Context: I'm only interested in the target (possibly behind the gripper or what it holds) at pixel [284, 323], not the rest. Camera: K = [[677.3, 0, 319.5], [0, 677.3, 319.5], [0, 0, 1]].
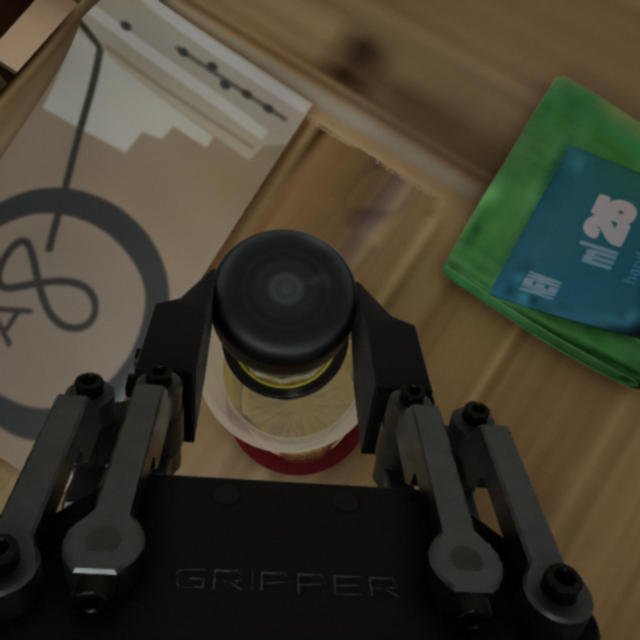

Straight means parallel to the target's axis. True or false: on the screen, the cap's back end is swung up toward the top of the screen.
True

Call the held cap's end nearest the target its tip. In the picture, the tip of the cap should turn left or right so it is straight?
right

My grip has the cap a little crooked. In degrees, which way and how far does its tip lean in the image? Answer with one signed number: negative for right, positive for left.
5.9°

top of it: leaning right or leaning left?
right
